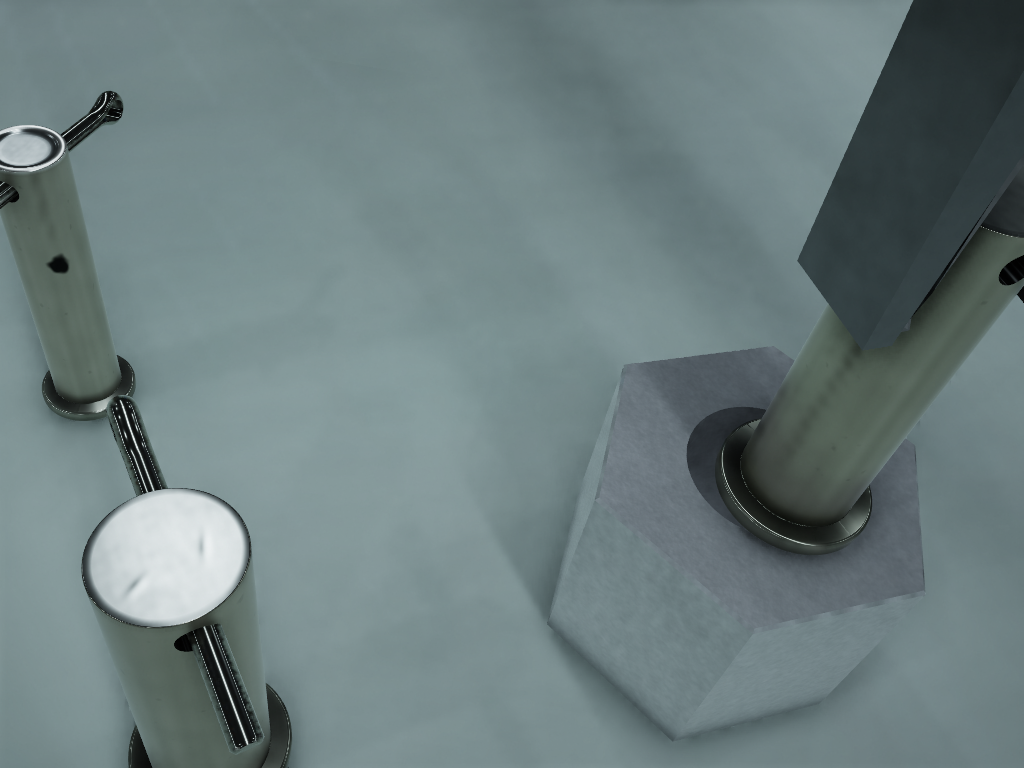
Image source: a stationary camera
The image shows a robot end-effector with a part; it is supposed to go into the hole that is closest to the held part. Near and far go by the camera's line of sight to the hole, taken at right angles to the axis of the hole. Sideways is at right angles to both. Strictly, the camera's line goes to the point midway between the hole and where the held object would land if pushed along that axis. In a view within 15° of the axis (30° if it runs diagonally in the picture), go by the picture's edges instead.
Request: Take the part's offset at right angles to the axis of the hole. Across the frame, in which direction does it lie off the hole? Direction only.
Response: right
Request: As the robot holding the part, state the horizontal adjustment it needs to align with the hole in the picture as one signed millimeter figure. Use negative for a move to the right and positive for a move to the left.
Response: +5 mm
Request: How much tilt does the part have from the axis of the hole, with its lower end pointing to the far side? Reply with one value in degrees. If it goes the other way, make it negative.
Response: 0
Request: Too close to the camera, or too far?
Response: Too close.
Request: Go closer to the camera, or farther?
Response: Farther.
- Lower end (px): [789, 488]
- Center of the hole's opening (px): [765, 469]
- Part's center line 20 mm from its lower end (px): [838, 415]
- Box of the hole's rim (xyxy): [686, 406, 844, 539]
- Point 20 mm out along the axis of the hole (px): [809, 395]
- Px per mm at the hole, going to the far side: 4.3
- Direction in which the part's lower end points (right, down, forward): [-0.16, 0.64, 0.75]
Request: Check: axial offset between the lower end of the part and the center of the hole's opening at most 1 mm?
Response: Yes
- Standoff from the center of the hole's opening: 1 mm
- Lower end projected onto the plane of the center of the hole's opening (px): [788, 490]
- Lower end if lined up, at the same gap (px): [766, 467]
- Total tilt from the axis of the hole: 1 degree
